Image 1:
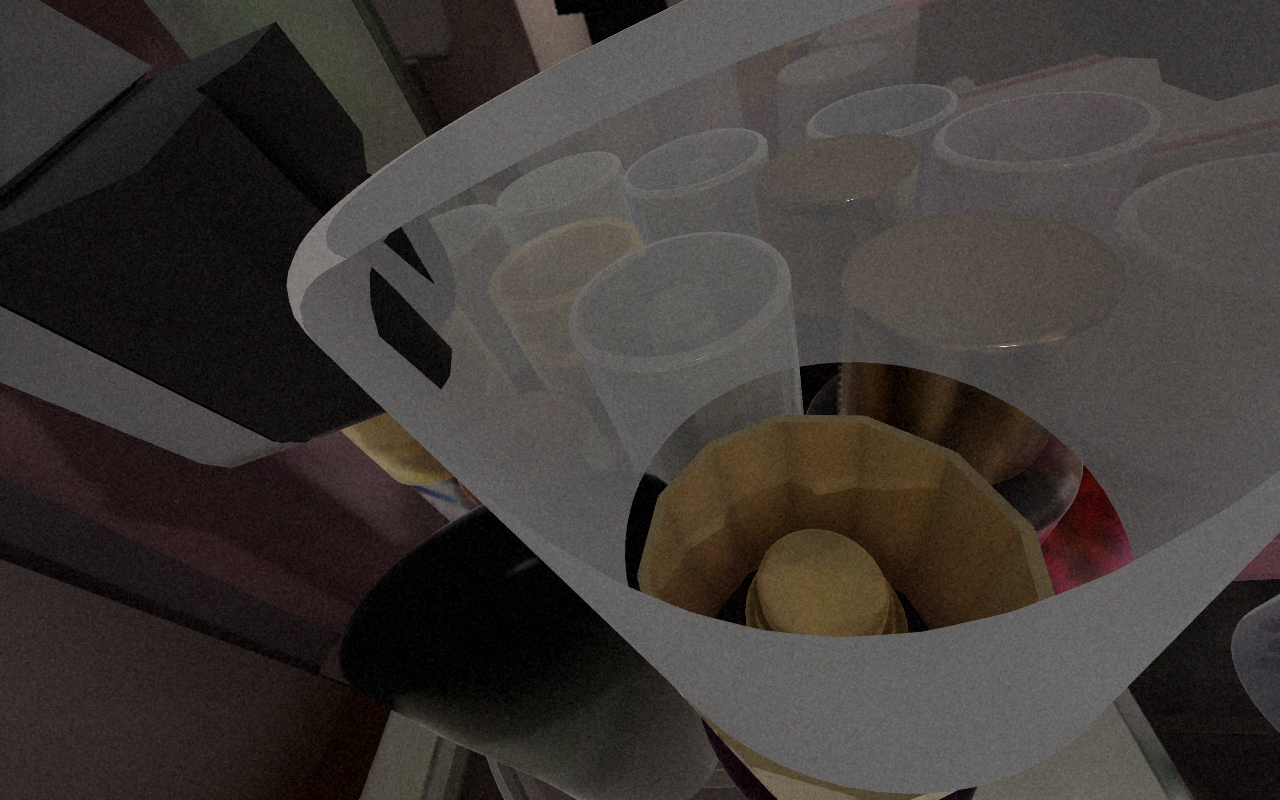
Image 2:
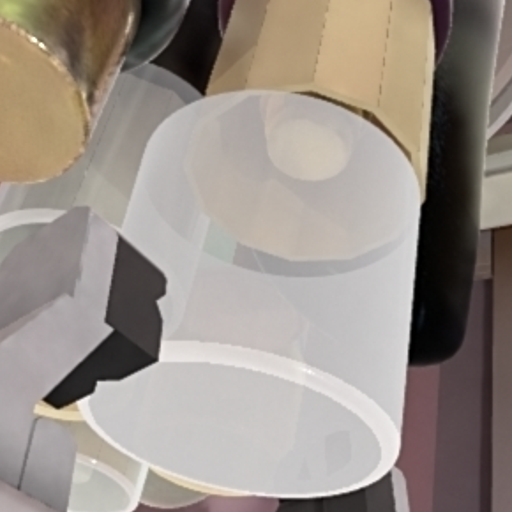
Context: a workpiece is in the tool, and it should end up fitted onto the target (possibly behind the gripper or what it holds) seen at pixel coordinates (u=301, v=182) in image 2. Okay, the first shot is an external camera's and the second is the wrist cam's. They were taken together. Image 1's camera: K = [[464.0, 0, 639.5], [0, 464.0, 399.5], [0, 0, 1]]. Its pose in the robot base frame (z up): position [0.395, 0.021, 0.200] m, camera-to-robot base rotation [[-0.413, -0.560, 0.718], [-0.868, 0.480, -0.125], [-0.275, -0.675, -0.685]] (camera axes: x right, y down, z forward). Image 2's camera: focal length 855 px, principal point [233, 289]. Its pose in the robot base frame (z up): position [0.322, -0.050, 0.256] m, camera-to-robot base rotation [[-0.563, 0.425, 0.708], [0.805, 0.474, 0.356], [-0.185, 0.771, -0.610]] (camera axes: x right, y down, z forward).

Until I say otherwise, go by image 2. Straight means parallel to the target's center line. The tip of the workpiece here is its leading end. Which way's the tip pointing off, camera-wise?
Toward the camera.
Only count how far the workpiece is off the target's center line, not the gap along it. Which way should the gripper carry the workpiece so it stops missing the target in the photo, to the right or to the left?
It should carry it to the right.
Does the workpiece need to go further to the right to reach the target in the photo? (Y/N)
Y
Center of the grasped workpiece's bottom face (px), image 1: [828, 510]
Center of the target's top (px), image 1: [819, 554]
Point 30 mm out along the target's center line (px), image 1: [815, 360]
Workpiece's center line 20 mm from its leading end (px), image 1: [806, 384]
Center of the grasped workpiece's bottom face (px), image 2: [278, 194]
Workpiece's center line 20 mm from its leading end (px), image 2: [259, 288]
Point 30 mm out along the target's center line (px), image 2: [275, 315]
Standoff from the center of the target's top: 3.8 mm
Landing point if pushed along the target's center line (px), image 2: [281, 179]
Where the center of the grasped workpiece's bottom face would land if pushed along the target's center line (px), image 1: [828, 527]
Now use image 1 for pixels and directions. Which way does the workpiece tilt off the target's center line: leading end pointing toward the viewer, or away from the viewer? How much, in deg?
Toward, 1°
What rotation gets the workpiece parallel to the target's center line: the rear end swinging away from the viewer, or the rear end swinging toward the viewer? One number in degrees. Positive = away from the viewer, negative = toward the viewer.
-1
